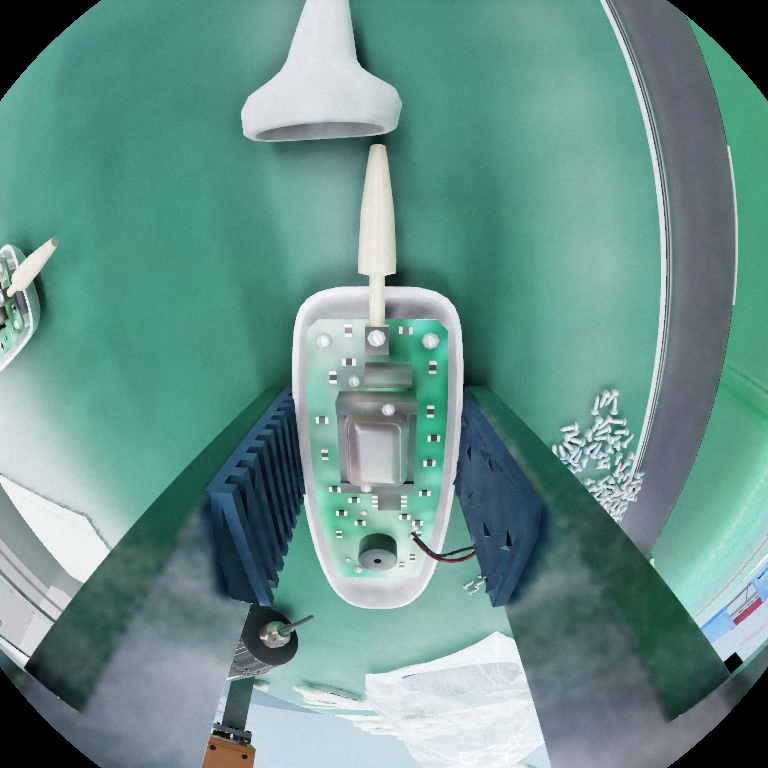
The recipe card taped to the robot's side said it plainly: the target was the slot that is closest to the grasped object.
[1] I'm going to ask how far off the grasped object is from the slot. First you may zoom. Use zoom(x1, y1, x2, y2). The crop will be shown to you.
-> zoom(160, 10, 500, 350)
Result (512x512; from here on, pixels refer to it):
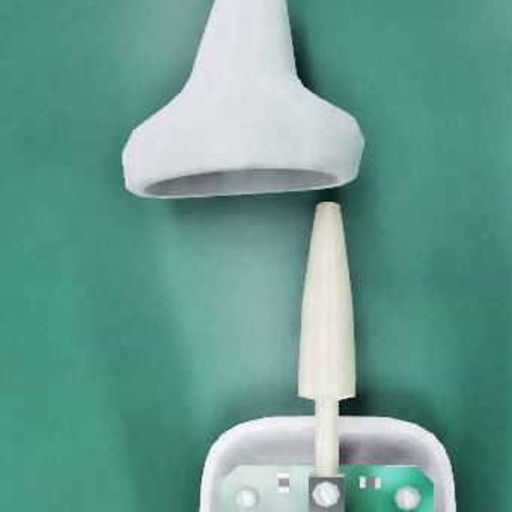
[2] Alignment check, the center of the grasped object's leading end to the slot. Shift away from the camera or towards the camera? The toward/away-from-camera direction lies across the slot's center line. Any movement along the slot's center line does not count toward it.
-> towards
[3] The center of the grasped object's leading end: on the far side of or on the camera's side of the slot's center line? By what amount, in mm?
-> far side, 6 mm
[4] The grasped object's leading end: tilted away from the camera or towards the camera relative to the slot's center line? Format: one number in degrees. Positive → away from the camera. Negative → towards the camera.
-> 9
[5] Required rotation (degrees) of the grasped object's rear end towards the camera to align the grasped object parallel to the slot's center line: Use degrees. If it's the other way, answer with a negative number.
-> -9
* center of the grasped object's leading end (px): (328, 205)
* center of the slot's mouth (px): (238, 181)
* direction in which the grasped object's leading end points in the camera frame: [0.00, -0.95, -0.30]
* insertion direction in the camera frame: [0.03, -0.89, -0.45]
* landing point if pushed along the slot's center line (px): (328, 194)
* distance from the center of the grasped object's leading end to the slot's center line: 12 mm
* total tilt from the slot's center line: 9°
